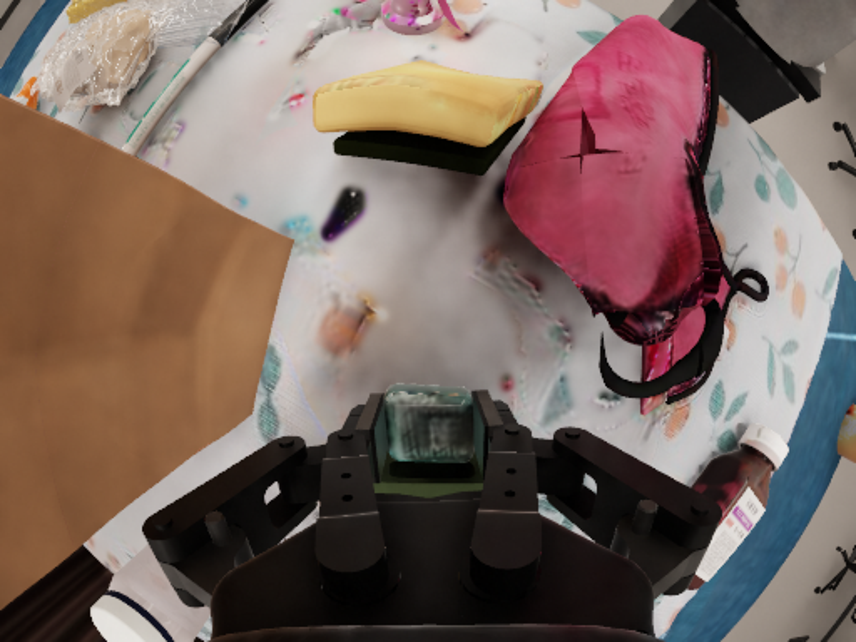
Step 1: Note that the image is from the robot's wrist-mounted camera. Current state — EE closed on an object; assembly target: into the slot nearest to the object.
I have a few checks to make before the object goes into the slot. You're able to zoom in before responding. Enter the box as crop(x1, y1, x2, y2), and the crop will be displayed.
crop(310, 370, 490, 550)
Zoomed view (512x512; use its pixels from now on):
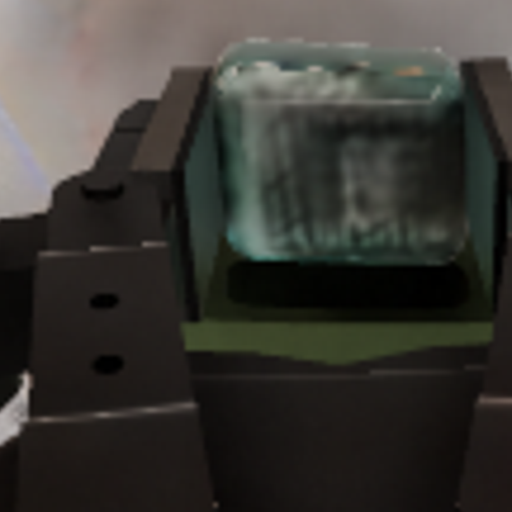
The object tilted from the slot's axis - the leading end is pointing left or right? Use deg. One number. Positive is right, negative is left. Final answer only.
-0.4
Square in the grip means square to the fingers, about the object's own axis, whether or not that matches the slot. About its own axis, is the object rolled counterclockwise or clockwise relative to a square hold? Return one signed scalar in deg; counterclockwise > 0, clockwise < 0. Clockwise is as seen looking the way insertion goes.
-1.4
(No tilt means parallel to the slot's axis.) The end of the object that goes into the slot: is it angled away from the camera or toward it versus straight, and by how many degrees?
Away from the camera, 5.6°
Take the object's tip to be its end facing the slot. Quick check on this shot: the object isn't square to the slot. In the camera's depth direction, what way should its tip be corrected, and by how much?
Toward the camera, 5.6°
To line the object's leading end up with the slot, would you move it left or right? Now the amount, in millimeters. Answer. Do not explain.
0.4 mm right
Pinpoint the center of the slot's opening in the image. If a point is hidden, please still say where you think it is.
(347, 282)
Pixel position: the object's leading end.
(345, 247)
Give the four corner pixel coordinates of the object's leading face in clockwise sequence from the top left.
(242, 221), (450, 228), (457, 271), (232, 264)
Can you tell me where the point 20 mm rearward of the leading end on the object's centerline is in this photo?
(349, 128)
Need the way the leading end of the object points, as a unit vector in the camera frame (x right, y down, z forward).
[-0.02, 0.99, 0.15]
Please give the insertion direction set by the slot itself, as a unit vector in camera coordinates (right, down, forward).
[-0.02, 1.00, 0.05]
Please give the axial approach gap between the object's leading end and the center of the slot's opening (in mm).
6.1
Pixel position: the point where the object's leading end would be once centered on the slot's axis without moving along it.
(348, 247)
